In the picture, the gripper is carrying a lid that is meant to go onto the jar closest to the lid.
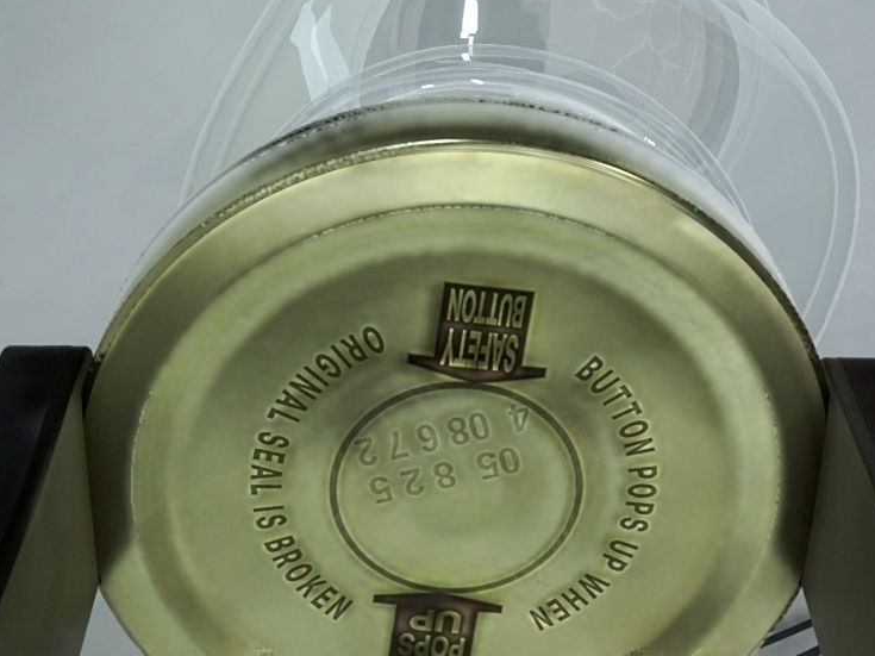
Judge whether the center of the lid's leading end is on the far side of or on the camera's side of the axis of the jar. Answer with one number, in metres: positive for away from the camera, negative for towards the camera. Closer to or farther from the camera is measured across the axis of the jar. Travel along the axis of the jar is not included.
0.0005
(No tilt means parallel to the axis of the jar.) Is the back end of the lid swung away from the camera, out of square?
Yes
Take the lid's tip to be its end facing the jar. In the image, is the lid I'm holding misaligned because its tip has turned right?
No
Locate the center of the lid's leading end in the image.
(457, 428)
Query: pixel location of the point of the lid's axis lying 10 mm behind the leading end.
(460, 492)
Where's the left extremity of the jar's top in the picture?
(189, 289)
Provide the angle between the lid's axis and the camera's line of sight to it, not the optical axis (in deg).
33
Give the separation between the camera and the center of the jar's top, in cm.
14.8 cm
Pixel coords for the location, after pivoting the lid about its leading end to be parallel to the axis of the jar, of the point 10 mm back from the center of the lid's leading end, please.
(444, 478)
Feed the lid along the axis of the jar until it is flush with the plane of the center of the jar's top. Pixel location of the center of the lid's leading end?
(473, 370)
